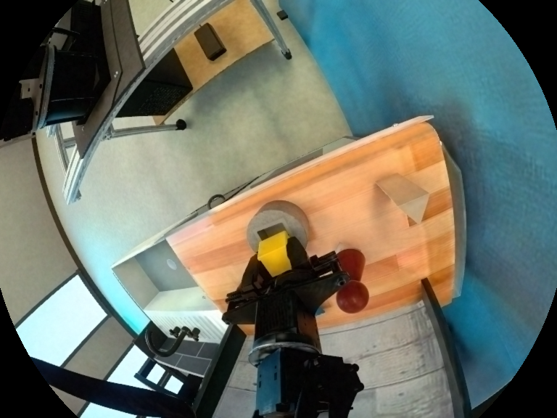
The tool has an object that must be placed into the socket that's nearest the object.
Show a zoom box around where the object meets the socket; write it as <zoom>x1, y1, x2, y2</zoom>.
<zoom>220, 190, 320, 290</zoom>
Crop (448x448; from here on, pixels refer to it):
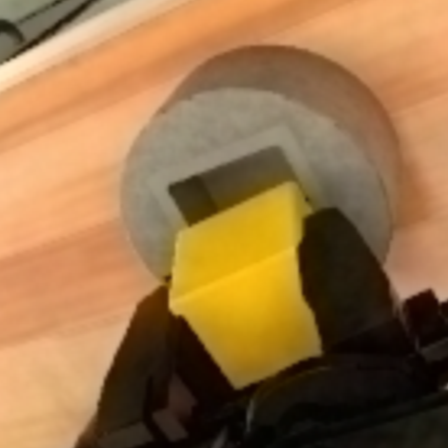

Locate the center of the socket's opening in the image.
(250, 220)

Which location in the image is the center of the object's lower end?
(264, 254)

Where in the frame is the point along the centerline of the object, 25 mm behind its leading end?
(266, 319)

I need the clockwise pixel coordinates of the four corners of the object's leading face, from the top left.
(175, 231), (293, 176), (350, 276), (237, 324)

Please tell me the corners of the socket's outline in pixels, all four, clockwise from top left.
(164, 186), (278, 143), (337, 253), (225, 288)

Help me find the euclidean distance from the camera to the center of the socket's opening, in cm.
20.6 cm

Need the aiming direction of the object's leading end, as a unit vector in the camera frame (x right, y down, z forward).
[-0.01, -0.36, 0.93]

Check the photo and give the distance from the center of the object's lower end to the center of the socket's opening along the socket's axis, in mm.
5.0 mm

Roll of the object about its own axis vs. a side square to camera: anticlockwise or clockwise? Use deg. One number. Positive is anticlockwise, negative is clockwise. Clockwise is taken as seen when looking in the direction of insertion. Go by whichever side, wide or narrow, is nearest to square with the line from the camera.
26

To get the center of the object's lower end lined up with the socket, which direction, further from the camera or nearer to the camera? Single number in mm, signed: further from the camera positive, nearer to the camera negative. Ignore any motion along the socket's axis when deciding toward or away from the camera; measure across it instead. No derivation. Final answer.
-3.8

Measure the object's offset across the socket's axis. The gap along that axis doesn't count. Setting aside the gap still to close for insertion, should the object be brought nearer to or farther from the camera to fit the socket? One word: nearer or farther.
nearer

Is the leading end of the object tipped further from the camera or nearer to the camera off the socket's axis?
further

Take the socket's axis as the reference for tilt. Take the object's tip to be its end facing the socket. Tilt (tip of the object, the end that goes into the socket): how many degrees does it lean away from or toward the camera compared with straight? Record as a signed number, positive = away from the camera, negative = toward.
6°
